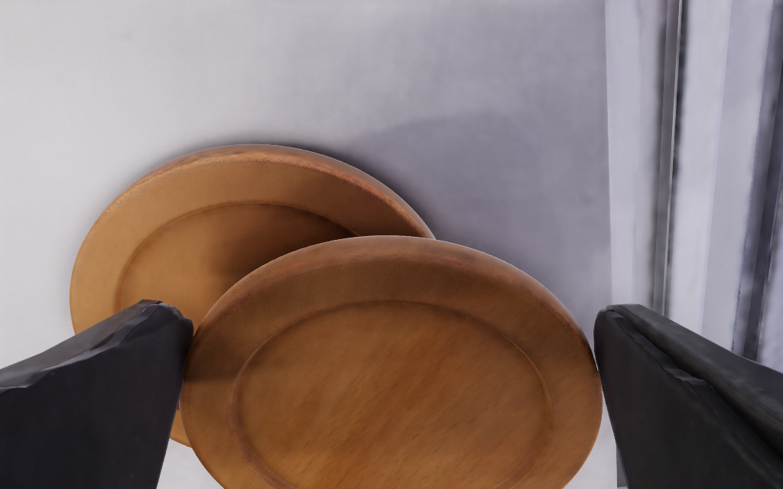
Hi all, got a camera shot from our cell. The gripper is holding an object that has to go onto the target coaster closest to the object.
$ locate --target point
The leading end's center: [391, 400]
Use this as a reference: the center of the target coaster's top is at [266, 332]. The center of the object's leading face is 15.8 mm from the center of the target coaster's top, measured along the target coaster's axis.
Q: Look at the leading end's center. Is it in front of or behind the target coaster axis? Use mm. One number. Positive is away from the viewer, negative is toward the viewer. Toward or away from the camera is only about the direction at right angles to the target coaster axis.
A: 3.5
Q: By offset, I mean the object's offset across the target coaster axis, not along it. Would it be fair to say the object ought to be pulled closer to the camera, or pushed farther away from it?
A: pulled
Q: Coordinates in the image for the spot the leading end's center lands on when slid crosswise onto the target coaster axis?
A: [256, 377]
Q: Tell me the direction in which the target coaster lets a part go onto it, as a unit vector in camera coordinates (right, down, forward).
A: [-0.01, -0.53, 0.85]
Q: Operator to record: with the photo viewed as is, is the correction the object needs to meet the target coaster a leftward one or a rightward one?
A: Leftward
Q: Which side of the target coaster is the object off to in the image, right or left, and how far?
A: Right, 30.1 mm
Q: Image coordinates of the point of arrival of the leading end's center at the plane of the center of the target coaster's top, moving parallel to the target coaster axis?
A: [390, 354]
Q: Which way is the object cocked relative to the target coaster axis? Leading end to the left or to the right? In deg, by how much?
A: 0.8 deg right
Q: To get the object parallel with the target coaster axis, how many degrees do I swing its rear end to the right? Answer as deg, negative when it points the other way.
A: 0.8
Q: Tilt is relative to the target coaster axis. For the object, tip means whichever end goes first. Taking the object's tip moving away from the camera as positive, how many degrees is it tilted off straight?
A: -3.5°
